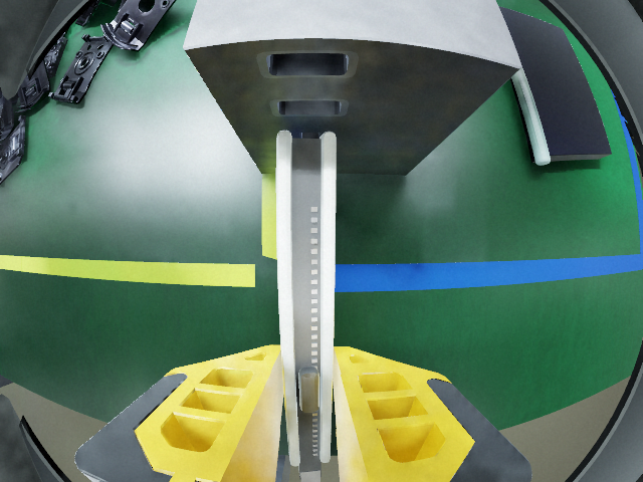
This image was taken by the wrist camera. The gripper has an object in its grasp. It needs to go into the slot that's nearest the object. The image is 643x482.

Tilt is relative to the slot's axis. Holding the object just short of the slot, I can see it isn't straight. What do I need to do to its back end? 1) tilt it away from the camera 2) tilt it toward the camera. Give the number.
2

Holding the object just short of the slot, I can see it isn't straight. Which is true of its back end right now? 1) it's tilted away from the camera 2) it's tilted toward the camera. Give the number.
1

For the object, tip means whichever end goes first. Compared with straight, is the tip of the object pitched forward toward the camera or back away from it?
The tip is pitched forward toward the camera.

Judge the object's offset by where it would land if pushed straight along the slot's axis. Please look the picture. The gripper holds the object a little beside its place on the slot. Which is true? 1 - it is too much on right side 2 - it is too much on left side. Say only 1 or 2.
2

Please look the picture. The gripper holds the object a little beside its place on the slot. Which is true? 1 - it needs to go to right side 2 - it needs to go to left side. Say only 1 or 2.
1

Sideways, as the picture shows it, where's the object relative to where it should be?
Too far left

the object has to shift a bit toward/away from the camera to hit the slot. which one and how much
toward, 4.9 mm
